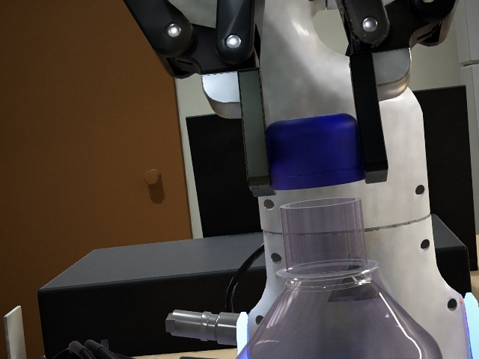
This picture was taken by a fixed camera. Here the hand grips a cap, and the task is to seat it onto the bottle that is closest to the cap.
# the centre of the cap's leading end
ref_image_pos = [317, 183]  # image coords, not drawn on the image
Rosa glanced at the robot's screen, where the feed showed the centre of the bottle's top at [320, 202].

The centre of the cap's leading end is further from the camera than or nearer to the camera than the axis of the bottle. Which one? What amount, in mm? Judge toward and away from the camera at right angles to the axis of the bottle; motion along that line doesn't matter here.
Unclear from this view: somewhere between 5.0 mm nearer and 9.0 mm further. A closer look or another angle would help.
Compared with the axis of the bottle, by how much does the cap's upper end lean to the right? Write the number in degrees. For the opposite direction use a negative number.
-0.5
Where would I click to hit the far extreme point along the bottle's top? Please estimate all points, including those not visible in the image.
[319, 198]
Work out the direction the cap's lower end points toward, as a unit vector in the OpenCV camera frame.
[0.12, 0.99, 0.07]
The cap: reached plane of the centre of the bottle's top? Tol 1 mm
no
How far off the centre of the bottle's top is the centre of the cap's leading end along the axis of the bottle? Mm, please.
5.8 mm
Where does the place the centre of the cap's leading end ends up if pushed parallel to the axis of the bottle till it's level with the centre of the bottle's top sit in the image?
[319, 202]
